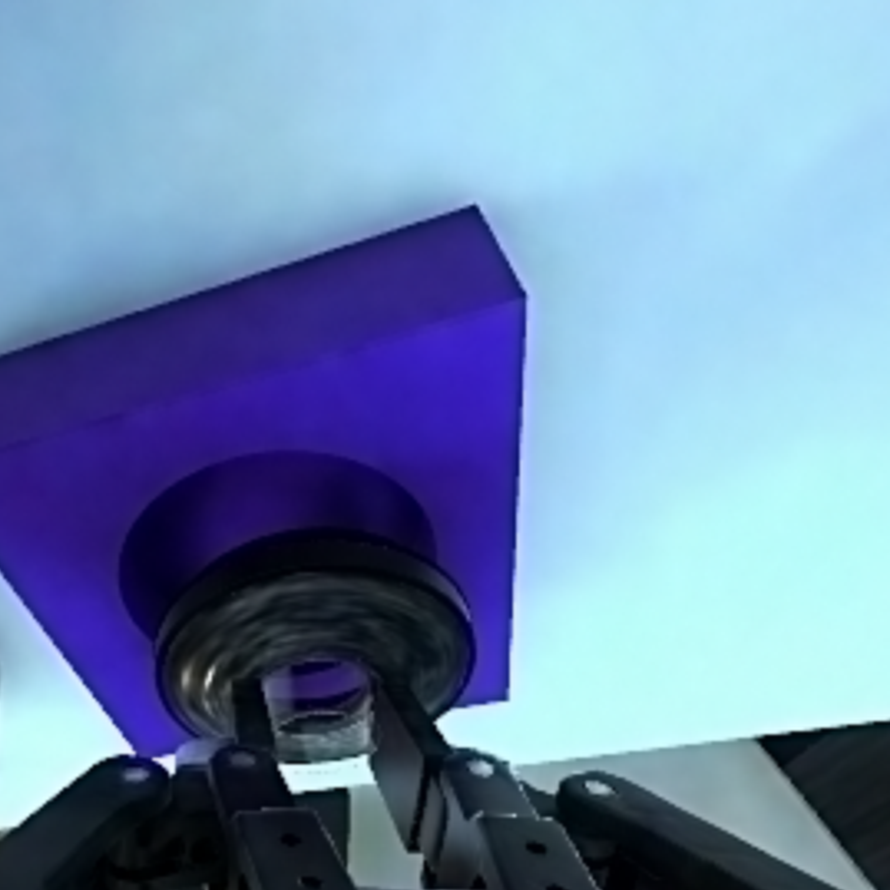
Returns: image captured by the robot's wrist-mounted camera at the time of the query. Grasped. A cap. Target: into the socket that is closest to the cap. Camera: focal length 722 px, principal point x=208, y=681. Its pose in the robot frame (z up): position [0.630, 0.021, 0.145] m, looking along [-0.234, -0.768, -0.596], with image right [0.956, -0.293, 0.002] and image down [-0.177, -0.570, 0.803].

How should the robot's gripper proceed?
Shift the cap 6.9 mm to the left and 5.5 mm nearer to the camera. Then push it straight in.
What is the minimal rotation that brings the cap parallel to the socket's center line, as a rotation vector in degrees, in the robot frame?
[1, 0, 0]
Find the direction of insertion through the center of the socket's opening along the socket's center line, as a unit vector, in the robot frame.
[0.00, 0.00, -1.00]
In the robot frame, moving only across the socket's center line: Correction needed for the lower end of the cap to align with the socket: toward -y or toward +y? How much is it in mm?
+y, 6.4 mm
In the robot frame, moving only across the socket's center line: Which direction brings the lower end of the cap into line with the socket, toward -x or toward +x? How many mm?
-x, 6.0 mm
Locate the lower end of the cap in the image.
x=307, y=633
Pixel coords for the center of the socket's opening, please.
x=275, y=584
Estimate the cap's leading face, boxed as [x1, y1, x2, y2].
[171, 527, 447, 712]
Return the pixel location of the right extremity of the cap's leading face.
x=446, y=619
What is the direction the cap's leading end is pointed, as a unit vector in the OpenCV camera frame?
[0.00, -0.79, 0.62]
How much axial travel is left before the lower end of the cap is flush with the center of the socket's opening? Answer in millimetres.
13.2 mm
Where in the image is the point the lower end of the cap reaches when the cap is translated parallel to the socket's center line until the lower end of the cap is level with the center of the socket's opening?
x=303, y=595
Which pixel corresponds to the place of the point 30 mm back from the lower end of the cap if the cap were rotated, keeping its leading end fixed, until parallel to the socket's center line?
x=318, y=733
